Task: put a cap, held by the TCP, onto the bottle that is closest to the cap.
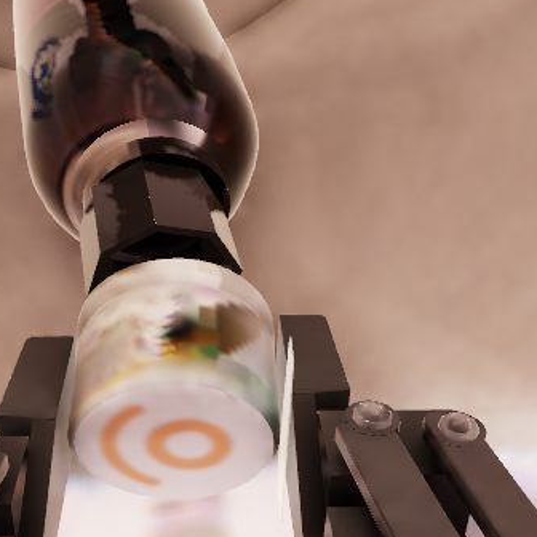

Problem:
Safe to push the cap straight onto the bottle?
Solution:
Not yet. Tilt the cap's tail end 9.8° to the right, pivoting on its leading end. Then slide it straight on.
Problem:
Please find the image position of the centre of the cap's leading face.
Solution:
(177, 332)
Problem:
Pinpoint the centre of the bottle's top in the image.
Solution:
(164, 284)
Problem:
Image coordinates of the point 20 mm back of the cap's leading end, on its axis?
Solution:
(174, 439)
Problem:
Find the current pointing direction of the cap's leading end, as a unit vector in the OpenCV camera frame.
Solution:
[-0.03, -0.69, 0.73]
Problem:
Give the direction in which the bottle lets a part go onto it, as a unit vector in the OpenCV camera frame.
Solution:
[-0.20, -0.67, 0.71]
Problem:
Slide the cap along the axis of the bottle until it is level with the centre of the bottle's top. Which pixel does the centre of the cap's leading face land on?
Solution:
(166, 282)
